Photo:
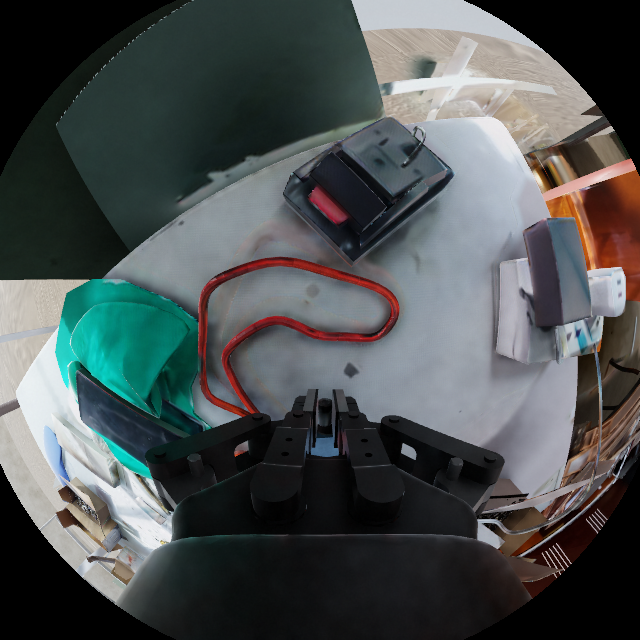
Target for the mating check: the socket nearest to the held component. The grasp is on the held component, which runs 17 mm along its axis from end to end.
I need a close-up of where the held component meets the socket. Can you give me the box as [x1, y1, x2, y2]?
[280, 380, 380, 480]
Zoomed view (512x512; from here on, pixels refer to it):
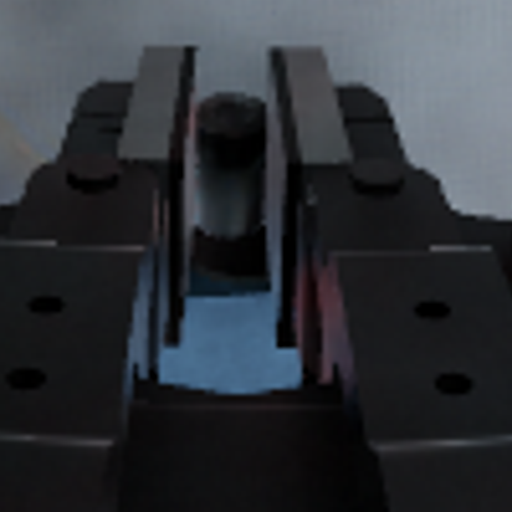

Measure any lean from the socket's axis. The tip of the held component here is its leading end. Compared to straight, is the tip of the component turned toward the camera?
No

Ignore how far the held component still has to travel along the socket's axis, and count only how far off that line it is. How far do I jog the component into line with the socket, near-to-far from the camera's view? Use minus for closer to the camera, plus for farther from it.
-2.4 mm

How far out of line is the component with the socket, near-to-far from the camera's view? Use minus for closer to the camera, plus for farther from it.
+2.4 mm

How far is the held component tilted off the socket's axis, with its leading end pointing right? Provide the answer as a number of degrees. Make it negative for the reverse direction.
0

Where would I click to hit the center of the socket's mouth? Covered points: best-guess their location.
(243,248)

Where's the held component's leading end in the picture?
(228,221)

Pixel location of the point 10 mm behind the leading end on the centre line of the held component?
(230,160)

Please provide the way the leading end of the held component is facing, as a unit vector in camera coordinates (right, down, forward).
[-0.02, 0.97, 0.23]

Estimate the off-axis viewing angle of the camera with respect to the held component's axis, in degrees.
52°

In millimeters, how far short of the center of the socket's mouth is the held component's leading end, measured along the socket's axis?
2.6 mm

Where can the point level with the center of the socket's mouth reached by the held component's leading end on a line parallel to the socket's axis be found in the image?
(227,238)

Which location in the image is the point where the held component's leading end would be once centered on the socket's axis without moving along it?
(244,231)
